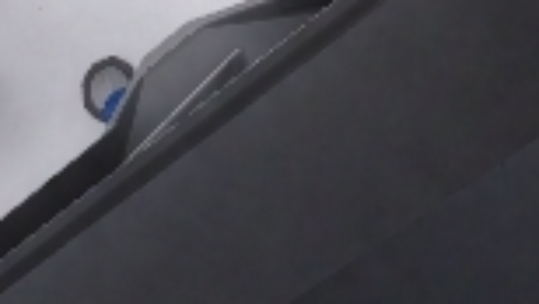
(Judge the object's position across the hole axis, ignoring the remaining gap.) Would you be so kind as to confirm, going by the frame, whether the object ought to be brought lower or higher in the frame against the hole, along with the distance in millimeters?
Higher, 4.1 mm
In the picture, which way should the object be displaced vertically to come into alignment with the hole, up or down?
Up
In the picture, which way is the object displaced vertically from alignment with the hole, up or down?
Down
